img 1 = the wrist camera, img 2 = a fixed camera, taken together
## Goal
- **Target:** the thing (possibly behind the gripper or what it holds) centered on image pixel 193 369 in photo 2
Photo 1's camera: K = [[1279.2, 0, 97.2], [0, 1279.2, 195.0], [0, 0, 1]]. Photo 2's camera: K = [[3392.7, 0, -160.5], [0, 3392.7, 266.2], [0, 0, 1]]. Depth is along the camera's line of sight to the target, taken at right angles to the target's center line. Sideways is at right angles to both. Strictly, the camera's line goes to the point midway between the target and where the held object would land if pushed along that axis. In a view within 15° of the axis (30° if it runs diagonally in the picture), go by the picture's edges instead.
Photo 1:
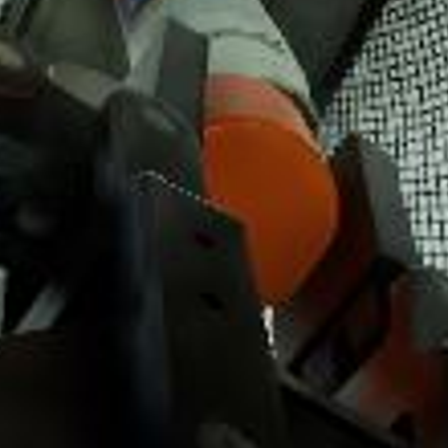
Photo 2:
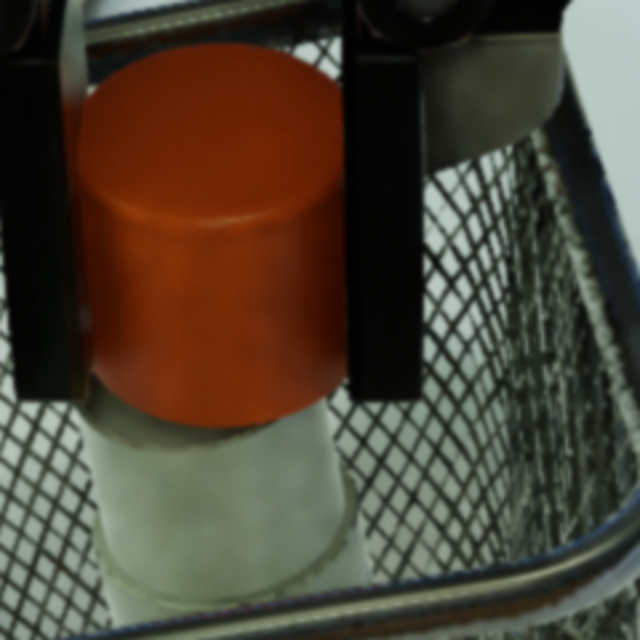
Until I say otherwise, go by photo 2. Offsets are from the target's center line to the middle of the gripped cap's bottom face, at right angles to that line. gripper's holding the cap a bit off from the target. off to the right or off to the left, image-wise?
to the right
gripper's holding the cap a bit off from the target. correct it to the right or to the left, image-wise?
to the left
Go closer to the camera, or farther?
Closer.
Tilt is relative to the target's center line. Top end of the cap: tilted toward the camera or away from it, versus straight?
Toward
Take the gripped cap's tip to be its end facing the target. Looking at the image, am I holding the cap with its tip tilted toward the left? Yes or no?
Yes
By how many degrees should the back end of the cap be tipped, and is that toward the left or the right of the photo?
6°, toward the left.
